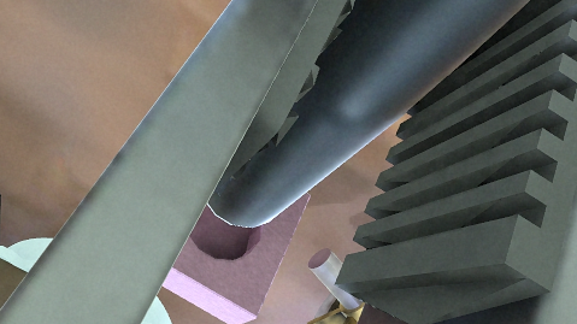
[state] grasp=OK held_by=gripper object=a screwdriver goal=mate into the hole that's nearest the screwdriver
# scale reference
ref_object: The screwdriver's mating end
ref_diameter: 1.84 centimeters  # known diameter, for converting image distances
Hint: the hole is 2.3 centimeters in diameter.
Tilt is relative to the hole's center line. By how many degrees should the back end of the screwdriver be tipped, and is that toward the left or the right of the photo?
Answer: 7.3°, toward the left.

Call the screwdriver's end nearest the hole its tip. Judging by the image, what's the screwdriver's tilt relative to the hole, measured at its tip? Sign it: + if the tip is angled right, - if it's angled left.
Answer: -7.3°

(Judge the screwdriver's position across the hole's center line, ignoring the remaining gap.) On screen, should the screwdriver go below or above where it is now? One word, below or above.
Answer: above

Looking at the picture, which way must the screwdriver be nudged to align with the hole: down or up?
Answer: Up

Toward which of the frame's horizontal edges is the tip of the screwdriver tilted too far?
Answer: Toward the bottom edge

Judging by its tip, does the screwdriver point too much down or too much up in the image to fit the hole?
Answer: down

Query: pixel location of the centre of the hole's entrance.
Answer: [224, 219]

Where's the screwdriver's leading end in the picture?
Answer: [235, 194]

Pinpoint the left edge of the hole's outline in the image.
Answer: [184, 216]

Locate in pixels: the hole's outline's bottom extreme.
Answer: [225, 260]

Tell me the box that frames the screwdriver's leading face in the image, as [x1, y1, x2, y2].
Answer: [198, 161, 269, 229]

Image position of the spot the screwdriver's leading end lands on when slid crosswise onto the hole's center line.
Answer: [265, 172]

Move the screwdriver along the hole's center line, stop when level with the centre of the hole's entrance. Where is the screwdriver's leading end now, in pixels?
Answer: [200, 237]
